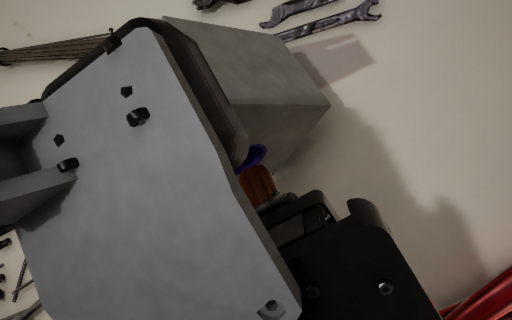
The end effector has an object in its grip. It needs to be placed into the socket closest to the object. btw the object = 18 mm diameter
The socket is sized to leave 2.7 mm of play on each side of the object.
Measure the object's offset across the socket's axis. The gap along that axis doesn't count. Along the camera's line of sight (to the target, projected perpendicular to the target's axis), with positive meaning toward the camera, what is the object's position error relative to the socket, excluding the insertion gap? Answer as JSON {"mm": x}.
{"mm": -4.3}
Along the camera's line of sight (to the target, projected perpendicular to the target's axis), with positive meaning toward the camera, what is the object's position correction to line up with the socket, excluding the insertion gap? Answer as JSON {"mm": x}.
{"mm": 4.3}
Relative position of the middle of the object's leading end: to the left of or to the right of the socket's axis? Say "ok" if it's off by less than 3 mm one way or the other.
ok
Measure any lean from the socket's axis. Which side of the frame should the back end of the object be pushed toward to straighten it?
Right
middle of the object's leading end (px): [252, 172]
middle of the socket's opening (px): [243, 160]
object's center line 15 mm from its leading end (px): [262, 196]
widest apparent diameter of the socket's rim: 45 px
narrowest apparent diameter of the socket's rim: 19 px
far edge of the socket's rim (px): [248, 168]
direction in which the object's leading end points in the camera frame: [-0.36, -0.83, 0.42]
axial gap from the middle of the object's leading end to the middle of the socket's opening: 6.2 mm
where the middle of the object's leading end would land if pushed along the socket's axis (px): [246, 163]
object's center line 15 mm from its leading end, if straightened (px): [265, 195]
